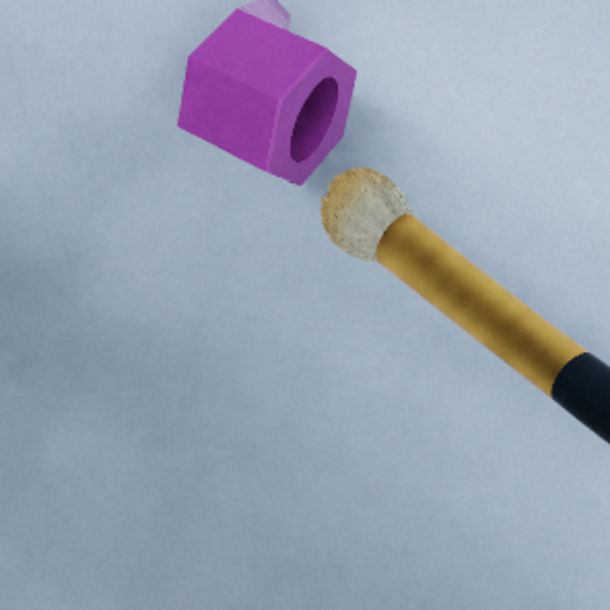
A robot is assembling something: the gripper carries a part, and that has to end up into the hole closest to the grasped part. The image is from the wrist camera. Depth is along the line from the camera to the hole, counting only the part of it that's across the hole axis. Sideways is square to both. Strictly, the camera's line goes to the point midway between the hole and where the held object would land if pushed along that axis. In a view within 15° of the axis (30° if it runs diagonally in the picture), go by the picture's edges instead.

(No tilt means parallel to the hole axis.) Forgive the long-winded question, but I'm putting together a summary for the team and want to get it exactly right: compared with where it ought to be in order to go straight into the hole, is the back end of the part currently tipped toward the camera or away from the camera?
Toward
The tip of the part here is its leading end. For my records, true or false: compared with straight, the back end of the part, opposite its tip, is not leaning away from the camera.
True
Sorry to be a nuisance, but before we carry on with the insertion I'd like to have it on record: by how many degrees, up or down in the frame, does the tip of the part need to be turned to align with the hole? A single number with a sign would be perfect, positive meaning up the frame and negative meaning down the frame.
-9°
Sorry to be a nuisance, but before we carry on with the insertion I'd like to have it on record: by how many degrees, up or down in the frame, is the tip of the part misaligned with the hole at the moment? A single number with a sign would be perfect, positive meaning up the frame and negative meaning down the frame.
+9°
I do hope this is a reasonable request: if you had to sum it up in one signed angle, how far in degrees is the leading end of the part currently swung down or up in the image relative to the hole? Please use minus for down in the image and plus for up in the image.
+9°
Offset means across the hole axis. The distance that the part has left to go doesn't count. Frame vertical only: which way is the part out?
Toward the bottom
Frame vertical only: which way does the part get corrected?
Toward the top
